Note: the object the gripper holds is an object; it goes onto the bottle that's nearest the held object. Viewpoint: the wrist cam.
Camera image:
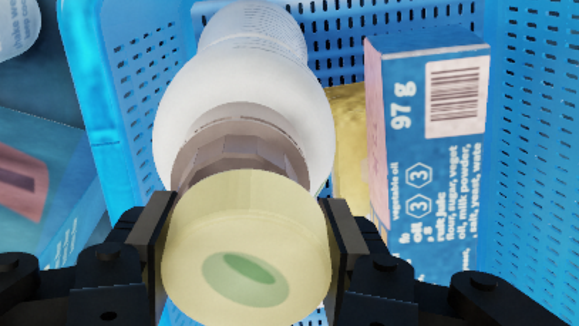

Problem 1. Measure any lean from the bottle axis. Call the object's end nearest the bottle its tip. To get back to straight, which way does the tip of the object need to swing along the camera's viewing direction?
Away from the camera
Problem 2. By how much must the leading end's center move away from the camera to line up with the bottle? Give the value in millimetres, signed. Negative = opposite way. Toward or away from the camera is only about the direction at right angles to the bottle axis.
-1.0
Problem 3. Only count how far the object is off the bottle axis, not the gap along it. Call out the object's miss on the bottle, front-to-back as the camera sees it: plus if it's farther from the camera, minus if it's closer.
+1.0 mm
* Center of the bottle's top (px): (238, 210)
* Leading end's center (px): (248, 230)
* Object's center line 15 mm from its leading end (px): (246, 271)
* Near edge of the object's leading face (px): (253, 166)
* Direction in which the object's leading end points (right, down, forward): [0.01, -0.58, 0.82]
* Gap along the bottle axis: 9.0 mm
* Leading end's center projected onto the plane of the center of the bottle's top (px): (249, 214)
